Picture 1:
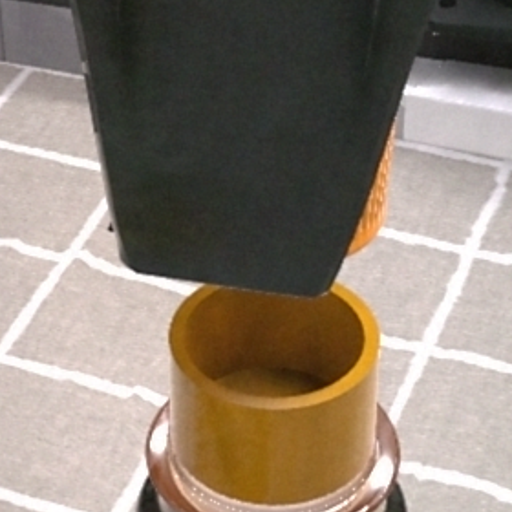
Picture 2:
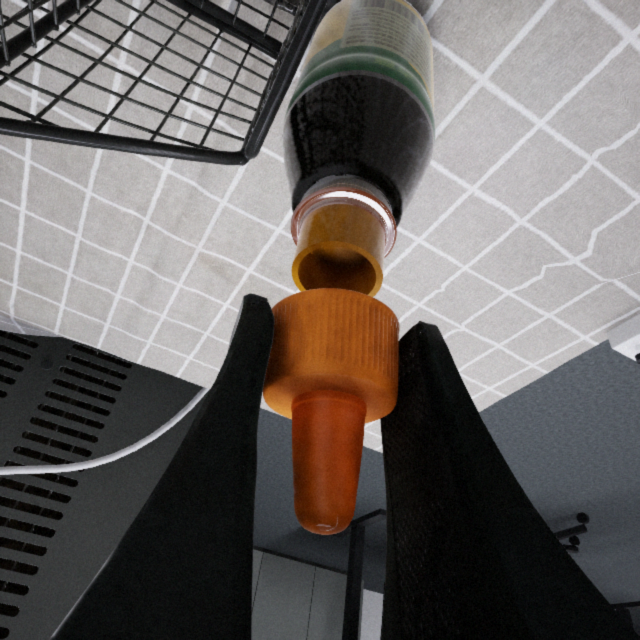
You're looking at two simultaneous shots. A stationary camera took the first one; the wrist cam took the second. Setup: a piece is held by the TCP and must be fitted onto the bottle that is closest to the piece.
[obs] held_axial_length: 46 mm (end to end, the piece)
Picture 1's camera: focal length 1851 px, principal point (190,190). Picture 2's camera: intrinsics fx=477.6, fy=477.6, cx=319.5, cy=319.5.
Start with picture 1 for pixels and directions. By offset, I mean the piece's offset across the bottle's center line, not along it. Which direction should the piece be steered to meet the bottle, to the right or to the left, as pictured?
It should be steered to the right.
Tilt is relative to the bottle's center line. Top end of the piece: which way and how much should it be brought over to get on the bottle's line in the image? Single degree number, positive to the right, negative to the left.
-6°
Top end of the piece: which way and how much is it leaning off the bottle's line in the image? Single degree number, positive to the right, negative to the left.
6°
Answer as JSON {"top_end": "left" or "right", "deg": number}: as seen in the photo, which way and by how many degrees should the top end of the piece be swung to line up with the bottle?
{"top_end": "left", "deg": 6}
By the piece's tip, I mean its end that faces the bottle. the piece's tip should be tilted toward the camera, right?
no
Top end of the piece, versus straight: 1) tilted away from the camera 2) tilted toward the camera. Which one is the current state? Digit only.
1
